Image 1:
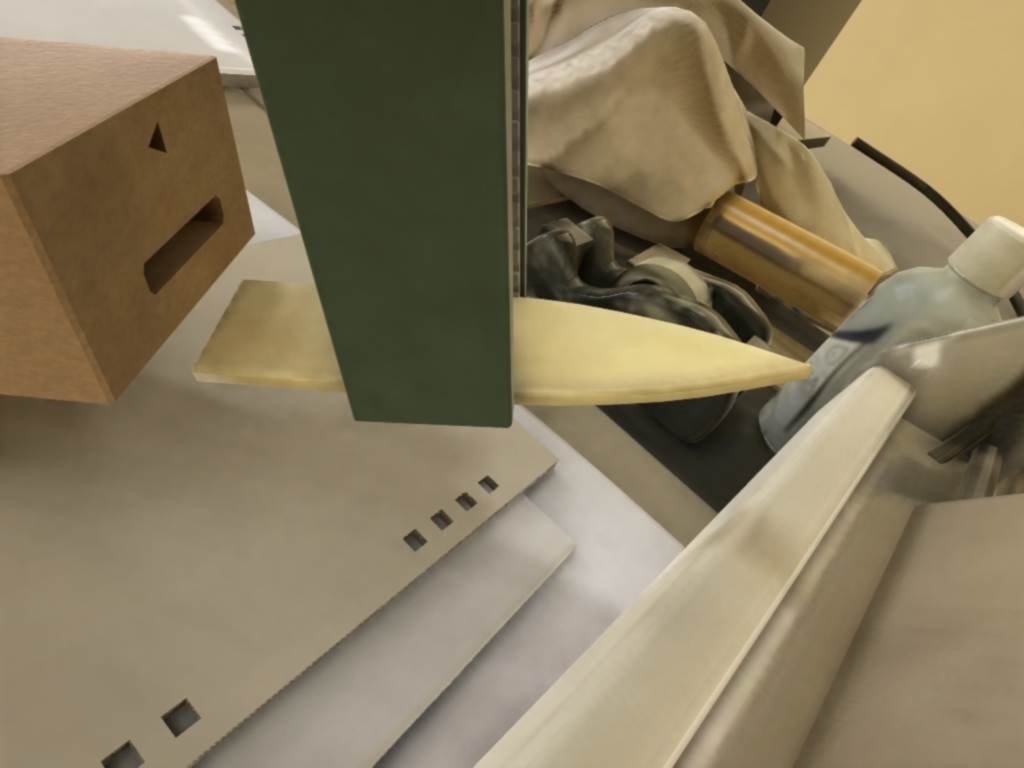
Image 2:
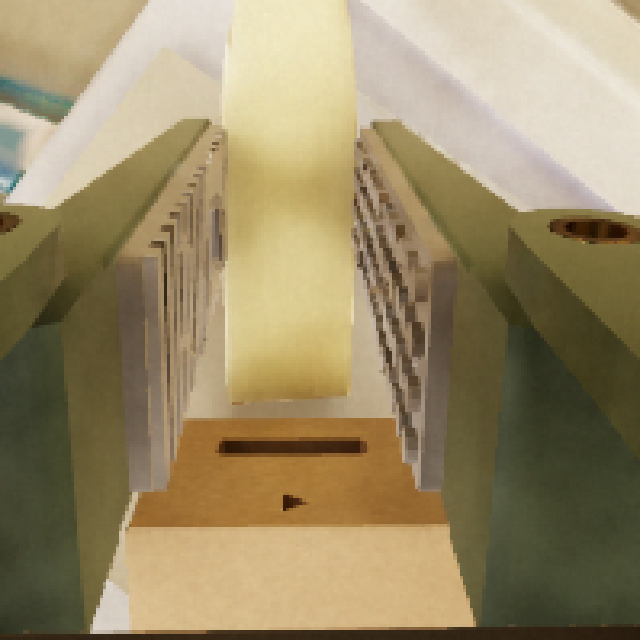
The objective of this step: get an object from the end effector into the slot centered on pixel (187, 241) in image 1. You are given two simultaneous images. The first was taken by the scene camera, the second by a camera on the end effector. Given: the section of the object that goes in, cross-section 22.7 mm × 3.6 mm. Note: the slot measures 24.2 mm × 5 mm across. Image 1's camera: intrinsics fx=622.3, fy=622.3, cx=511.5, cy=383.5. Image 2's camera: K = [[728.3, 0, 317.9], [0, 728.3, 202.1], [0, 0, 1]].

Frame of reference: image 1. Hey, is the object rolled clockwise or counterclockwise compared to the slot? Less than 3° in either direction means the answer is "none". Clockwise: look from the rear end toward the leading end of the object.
Counterclockwise

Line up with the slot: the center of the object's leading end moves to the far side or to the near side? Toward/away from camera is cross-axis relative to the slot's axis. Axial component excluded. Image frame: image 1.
Near side
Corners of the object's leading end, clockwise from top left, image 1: (239, 276), (245, 291), (196, 384), (187, 369)
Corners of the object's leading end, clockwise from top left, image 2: (226, 398), (346, 389), (351, 398), (228, 407)

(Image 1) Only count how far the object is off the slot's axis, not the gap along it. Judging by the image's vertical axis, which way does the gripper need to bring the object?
Up

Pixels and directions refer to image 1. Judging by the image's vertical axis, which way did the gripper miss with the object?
Down
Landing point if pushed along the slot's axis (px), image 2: (289, 400)
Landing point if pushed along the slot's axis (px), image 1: (216, 326)

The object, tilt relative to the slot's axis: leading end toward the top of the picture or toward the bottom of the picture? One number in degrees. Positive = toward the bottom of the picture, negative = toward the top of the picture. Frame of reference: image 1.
1

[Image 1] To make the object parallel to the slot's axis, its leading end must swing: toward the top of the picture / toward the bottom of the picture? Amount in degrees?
Up, 1°

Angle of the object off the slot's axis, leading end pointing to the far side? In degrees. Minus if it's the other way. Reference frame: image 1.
1
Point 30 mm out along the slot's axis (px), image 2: (293, 267)
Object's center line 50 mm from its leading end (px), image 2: (290, 125)
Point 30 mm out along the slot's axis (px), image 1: (384, 259)
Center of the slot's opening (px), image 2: (292, 446)
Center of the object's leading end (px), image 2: (289, 398)
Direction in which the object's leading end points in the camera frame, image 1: [-1.00, -0.07, 0.03]
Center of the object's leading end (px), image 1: (219, 327)

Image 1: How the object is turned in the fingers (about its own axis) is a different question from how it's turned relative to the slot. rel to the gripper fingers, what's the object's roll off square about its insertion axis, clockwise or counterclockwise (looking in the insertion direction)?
counterclockwise

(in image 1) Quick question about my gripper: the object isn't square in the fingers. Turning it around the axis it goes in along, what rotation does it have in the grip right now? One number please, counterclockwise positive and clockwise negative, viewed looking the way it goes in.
9°

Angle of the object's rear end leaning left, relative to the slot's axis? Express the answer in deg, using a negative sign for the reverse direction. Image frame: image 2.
0

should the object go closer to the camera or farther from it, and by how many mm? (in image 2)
closer to the camera, 16.4 mm

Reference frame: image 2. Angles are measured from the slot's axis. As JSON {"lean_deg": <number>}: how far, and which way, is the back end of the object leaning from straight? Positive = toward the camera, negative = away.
{"lean_deg": 2}

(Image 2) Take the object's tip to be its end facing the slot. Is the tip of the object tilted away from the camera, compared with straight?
Yes
